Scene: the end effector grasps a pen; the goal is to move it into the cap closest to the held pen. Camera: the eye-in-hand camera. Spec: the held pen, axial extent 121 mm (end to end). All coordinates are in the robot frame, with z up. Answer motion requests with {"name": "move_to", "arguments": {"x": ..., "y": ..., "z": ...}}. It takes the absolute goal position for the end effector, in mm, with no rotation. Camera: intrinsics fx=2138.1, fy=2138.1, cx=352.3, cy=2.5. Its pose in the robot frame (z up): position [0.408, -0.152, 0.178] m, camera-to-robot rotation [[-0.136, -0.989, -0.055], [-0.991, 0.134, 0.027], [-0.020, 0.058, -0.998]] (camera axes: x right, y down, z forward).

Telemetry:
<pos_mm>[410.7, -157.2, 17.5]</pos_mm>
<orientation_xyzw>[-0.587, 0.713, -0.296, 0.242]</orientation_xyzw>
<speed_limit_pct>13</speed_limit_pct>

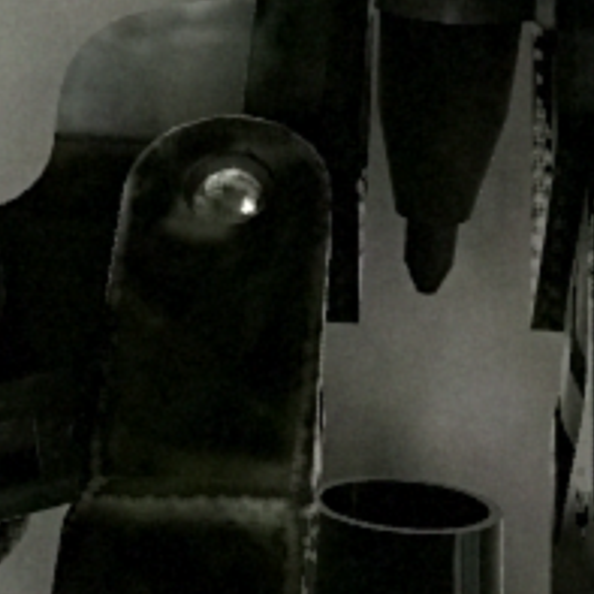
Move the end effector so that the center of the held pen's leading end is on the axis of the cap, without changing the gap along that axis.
{"name": "move_to", "arguments": {"x": 410.7, "y": -157.0, "z": 14.6}}
